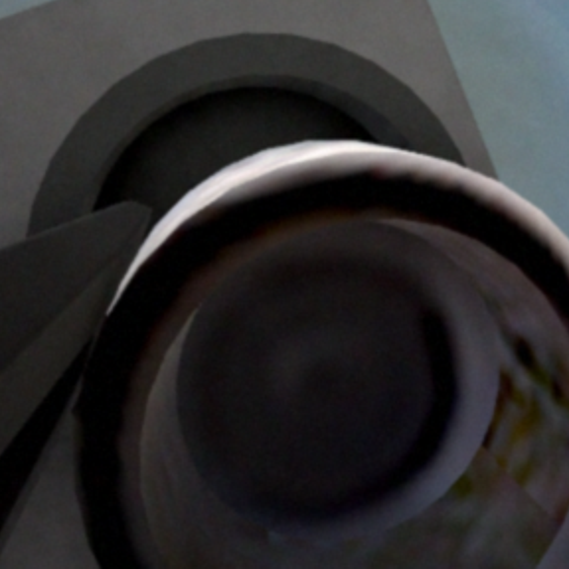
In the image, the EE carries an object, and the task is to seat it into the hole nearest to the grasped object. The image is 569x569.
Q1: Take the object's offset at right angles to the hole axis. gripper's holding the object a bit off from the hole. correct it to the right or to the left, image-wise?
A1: to the left
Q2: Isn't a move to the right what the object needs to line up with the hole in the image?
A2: No
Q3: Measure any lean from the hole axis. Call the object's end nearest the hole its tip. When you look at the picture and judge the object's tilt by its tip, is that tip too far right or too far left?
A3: The tip is too far right.
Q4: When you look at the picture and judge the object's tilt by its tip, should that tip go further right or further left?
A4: The tip should go further left.
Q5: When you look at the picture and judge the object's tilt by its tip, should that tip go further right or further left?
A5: The tip should go further left.
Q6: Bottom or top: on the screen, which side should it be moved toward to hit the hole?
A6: top
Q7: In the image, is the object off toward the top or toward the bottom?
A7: Bottom
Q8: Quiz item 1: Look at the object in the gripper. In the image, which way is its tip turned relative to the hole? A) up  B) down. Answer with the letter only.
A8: A
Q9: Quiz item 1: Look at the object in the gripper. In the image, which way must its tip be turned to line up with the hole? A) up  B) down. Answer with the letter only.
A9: B
